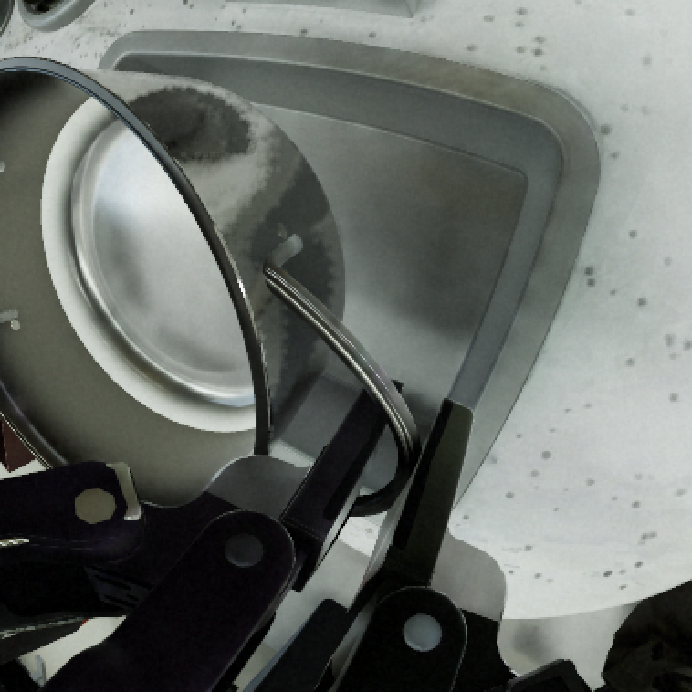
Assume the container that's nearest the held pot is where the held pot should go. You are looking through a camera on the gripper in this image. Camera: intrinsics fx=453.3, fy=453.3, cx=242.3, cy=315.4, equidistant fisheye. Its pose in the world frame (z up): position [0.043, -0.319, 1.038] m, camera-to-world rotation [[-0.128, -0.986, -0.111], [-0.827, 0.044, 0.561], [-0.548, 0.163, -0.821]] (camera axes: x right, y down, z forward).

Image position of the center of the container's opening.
x=243, y=242
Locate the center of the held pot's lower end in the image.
x=184, y=256
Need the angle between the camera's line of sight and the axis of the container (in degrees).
33
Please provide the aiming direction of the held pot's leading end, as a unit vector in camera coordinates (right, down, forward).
[0.52, -0.40, 0.75]
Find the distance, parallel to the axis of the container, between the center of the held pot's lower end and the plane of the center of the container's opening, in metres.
0.0482 m
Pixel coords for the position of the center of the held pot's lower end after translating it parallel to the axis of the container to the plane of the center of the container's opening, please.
x=259, y=250
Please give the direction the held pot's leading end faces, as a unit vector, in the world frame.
[0.24, -0.03, -0.97]
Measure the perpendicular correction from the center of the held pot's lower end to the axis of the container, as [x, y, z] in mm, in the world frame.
[4.3, 7.3, 0.0]
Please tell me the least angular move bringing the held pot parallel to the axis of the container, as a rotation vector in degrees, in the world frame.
[2, 14, 0]
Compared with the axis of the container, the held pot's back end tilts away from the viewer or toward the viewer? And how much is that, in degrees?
1° away
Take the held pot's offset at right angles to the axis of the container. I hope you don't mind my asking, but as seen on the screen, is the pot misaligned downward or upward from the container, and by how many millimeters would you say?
Downward, 3.8 mm
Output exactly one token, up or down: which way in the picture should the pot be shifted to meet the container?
up
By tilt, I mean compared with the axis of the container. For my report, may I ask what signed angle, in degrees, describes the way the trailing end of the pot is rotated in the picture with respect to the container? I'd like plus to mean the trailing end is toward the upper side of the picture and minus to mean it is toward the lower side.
-14°
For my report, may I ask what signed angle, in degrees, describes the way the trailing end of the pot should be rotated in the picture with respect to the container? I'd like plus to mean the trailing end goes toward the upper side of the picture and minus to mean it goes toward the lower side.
+14°
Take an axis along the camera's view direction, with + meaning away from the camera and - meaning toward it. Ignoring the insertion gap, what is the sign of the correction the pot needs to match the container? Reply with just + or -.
+
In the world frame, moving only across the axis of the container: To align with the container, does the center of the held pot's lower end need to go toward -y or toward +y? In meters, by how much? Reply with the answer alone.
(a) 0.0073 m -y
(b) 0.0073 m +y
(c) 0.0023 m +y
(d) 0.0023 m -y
b
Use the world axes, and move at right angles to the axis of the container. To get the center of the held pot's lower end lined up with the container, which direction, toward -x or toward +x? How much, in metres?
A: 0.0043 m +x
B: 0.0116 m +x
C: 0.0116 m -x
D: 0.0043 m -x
A
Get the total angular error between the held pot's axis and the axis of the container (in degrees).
14
